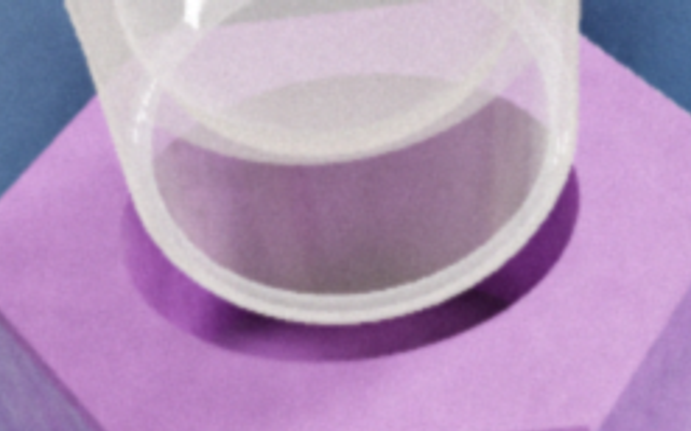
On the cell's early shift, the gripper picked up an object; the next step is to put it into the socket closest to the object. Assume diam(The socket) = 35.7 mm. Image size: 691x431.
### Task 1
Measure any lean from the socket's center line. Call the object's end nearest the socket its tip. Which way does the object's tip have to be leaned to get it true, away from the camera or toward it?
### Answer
Toward
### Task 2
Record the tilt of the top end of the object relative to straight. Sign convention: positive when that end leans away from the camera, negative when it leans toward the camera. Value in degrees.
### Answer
-17°
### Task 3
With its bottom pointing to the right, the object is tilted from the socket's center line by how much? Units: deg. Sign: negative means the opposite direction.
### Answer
+1
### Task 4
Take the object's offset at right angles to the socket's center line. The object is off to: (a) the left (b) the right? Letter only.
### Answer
b
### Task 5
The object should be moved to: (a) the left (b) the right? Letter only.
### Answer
a
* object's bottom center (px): x=349, y=137
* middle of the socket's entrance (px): x=347, y=209
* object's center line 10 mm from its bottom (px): x=336, y=51
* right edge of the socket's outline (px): x=577, y=179
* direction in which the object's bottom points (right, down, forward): [0.14, 0.41, 0.90]
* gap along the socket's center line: 6.8 mm
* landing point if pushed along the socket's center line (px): x=358, y=210
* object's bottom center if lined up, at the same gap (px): x=338, y=136
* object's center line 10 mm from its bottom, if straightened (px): x=336, y=23
